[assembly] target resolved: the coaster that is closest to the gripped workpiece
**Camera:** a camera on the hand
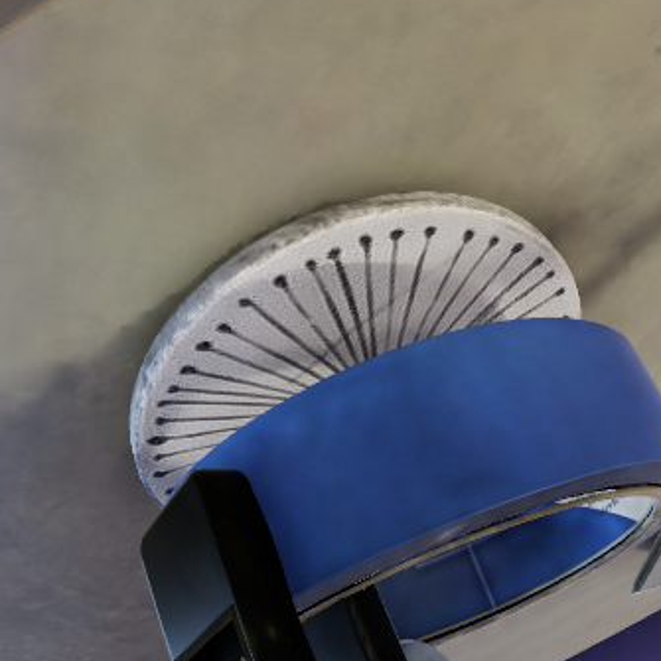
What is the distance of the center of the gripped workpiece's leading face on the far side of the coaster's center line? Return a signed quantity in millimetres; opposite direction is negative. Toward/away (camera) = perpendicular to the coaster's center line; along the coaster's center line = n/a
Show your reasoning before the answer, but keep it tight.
Leading end at [414, 474], coaster at [373, 413]
Gap along the axis ≈ 24.8 mm
Pushed straight on, it lands at [367, 380]
Its miss has a component of 32.7 px nearer to the camera
Scale that way ≈ 2.89 px/mm
Offset = 32.7 / 2.89 = 11.3 mm
=> -11.3

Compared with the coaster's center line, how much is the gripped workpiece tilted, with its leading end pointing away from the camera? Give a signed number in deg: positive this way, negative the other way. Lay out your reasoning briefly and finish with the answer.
If it were straight, the gripped workpiece would be seen about 59° from end-on
It's seen about 70° from end-on
Its tail end leans 70 - 59 = 11° further from the camera, so its leading end points nearer to the camera
=> -11

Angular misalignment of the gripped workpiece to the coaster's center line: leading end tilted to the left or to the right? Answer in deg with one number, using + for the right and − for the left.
4

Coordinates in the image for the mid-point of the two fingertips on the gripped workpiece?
[231, 507]

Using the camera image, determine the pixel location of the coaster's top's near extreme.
[286, 245]

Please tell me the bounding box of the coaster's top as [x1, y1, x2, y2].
[133, 209, 580, 549]

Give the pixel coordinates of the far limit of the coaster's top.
[424, 513]

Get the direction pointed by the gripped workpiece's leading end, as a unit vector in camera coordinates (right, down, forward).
[-0.32, -0.87, 0.38]

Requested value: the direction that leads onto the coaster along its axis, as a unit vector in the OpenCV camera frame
[-0.32, -0.77, 0.54]

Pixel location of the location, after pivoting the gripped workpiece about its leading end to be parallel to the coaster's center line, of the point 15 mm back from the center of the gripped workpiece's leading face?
[446, 540]
